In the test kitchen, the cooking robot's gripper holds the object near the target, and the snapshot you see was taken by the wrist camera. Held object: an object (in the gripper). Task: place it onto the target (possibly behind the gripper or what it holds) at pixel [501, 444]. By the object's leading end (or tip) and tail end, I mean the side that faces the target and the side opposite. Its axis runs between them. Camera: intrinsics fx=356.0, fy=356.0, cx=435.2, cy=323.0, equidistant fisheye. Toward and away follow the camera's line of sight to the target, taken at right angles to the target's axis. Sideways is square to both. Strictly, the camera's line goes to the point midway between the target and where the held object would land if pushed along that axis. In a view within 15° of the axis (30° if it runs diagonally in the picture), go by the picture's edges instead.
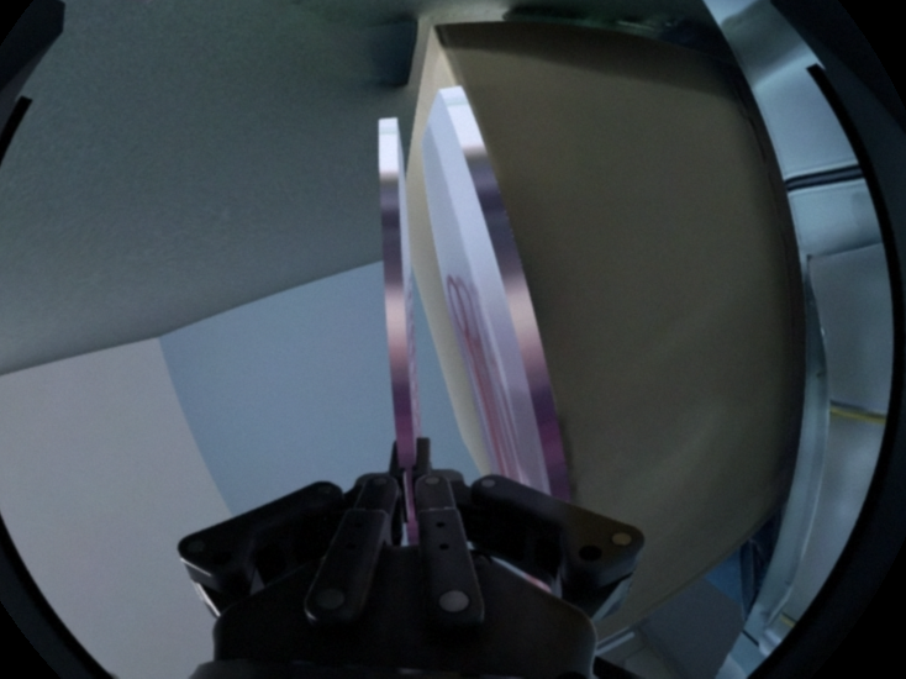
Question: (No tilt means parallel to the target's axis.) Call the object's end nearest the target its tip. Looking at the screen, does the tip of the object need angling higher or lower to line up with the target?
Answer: Higher
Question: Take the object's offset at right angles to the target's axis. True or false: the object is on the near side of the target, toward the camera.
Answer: False
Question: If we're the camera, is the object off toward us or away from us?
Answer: away from us
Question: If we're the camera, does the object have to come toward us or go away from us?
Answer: toward us
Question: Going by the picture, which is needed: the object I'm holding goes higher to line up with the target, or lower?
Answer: lower
